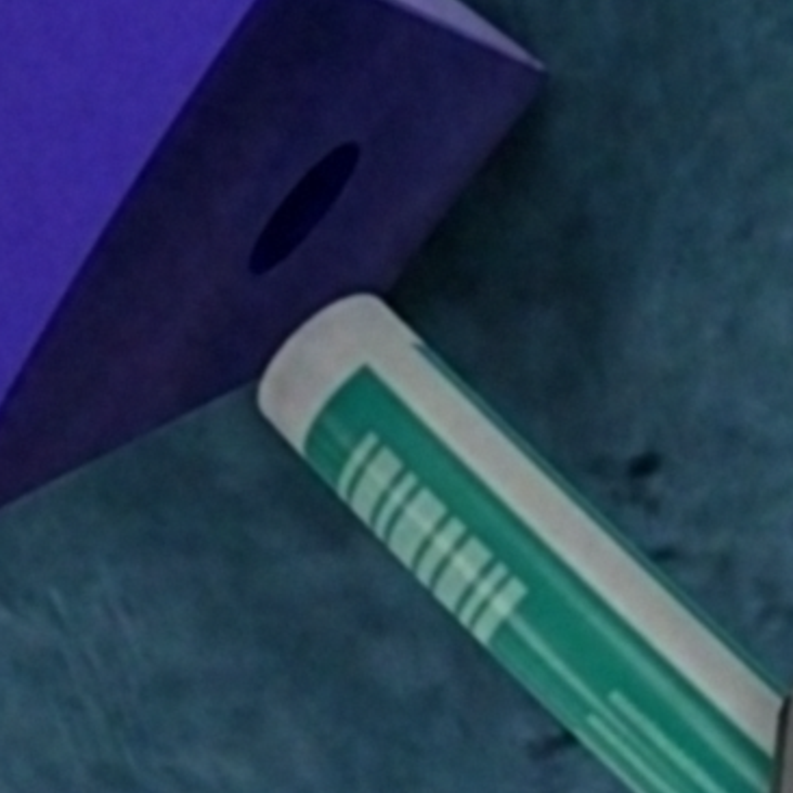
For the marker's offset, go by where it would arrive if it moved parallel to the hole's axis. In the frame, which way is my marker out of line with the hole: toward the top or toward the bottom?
bottom

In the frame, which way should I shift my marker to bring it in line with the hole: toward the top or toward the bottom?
top

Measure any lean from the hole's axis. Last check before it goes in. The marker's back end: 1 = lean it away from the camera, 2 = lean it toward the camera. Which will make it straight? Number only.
1

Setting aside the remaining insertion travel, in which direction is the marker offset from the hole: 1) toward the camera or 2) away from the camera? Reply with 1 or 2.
1

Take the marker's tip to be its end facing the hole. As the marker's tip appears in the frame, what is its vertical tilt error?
Tip tilted up

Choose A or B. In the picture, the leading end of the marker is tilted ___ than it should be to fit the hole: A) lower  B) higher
B

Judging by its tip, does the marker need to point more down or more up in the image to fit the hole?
down
